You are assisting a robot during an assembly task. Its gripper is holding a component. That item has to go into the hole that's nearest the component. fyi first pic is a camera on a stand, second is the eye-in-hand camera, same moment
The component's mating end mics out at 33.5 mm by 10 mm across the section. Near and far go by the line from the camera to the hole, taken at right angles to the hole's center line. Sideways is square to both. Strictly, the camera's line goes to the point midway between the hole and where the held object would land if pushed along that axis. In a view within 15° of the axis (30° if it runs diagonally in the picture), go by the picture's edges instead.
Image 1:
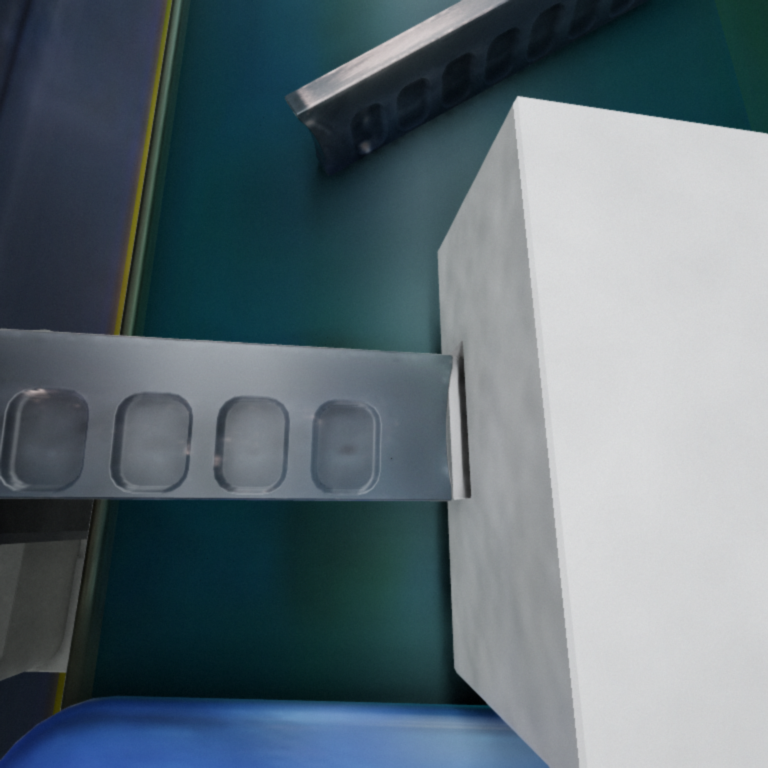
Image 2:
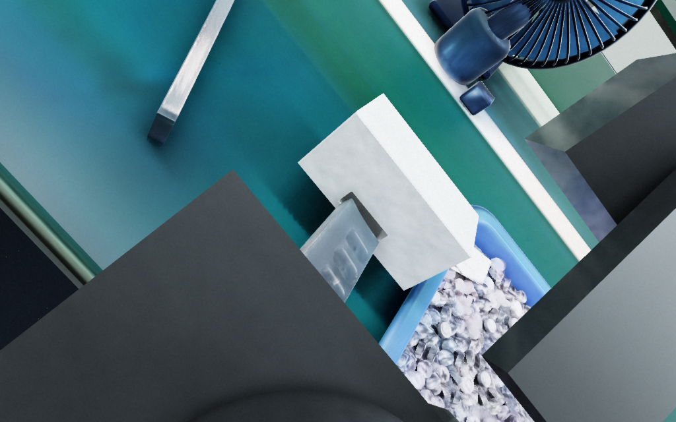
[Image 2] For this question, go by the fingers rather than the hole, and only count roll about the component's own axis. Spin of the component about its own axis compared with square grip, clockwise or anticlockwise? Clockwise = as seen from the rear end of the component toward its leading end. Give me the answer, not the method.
Clockwise
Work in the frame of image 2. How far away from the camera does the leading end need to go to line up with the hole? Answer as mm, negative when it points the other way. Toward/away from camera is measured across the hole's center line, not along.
-3
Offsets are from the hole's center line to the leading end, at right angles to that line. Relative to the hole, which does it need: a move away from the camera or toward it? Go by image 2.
toward
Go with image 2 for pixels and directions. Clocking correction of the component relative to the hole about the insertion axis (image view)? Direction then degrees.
CCW 8 deg
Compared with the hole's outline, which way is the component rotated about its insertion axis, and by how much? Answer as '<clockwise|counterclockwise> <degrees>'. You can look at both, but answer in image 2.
clockwise 8
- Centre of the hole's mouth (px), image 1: [458, 420]
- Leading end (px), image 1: [446, 427]
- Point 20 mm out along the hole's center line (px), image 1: [373, 417]
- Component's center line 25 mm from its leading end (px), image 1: [341, 423]
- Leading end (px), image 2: [359, 223]
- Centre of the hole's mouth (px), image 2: [362, 218]
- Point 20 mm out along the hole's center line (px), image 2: [352, 233]
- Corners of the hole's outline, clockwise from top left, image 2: [337, 201], [351, 191], [388, 235], [373, 244]
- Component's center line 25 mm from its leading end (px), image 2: [345, 242]
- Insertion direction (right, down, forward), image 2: [0.36, -0.42, 0.83]
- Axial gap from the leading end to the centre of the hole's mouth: 2 mm
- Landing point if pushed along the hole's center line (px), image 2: [360, 221]
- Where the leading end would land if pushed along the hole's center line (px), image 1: [454, 427]
